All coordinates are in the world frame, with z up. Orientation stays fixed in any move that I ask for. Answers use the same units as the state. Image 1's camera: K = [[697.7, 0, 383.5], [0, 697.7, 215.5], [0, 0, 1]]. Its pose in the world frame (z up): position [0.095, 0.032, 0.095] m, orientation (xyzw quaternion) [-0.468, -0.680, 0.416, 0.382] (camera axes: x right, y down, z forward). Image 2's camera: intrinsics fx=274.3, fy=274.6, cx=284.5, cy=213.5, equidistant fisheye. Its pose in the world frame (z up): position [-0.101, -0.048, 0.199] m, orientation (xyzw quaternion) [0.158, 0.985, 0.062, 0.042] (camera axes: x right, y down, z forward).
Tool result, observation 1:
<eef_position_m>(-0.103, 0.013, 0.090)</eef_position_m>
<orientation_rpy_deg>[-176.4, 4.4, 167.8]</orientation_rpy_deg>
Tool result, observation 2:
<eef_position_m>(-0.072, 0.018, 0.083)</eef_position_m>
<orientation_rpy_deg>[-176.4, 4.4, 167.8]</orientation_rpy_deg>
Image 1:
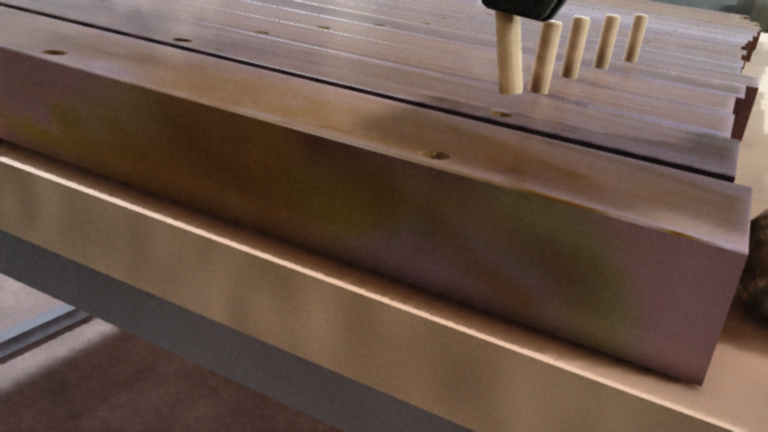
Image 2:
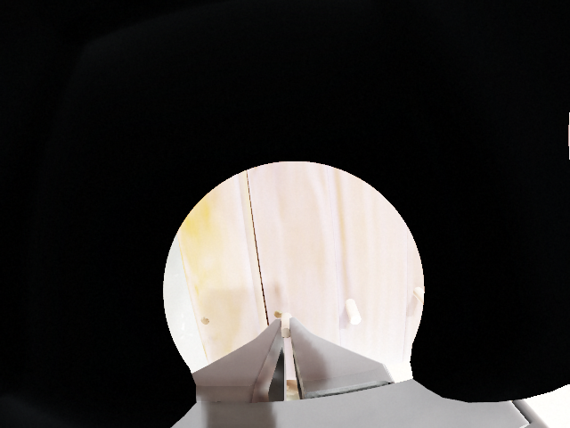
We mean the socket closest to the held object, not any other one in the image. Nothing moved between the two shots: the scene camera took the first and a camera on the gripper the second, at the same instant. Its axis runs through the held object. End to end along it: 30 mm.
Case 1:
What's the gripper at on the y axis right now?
0.018

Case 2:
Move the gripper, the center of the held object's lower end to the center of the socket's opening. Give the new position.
(-0.067, 0.017, 0.079)

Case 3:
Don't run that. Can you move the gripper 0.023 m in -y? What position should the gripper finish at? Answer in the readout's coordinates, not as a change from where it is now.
(-0.072, -0.005, 0.083)
